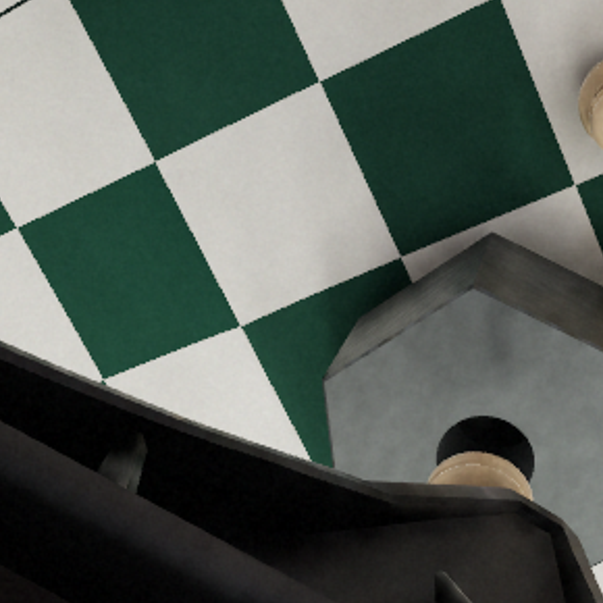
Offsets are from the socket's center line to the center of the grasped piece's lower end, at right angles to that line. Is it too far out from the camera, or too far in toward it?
Too far in toward the camera, 8 mm.
